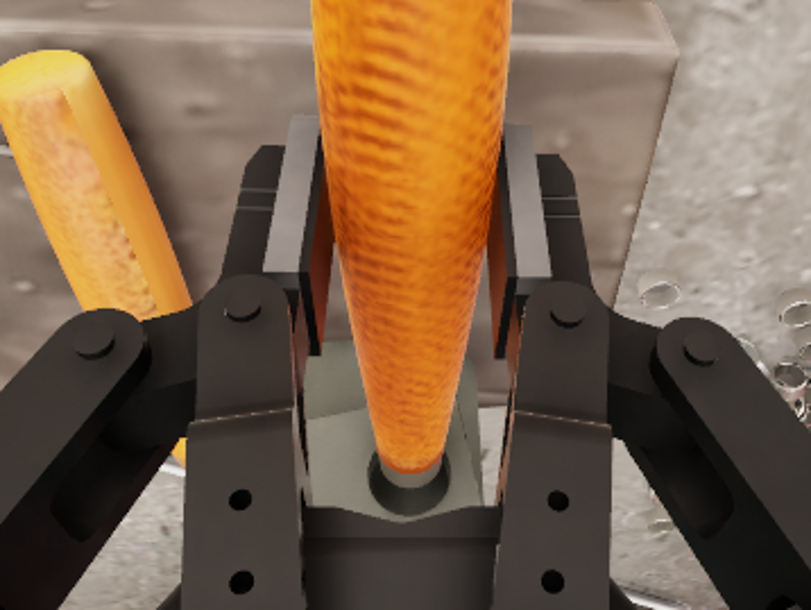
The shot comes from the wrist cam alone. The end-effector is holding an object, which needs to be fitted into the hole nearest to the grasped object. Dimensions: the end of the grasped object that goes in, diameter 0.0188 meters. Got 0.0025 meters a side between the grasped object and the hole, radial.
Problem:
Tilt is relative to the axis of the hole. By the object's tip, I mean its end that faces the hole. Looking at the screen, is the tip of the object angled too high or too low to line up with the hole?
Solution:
Too low
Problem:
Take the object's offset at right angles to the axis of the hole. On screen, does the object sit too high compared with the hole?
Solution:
Yes
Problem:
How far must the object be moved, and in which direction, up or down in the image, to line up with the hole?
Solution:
2.6 mm down
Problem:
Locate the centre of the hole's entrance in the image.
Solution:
(409, 473)
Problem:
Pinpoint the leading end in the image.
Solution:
(410, 461)
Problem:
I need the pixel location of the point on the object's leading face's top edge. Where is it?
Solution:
(411, 433)
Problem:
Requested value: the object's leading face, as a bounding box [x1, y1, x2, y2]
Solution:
[380, 434, 440, 490]
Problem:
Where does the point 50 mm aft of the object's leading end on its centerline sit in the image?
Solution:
(411, 367)
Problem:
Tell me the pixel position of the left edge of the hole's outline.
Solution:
(367, 472)
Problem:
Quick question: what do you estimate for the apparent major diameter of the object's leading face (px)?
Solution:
61 px
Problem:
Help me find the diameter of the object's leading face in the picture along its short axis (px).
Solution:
56 px
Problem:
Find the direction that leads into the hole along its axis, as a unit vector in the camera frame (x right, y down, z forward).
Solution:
[-0.07, 0.46, 0.89]
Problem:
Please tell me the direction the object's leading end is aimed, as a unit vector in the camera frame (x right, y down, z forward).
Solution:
[-0.06, 0.63, 0.78]
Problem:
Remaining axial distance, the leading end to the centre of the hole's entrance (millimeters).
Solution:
Can't tell exactly when looking along the axis: about 0 to 12 mm. A side view would settle it.
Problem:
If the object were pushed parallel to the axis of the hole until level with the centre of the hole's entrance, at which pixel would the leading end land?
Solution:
(410, 464)
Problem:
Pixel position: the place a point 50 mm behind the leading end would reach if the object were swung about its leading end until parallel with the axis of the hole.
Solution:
(411, 407)
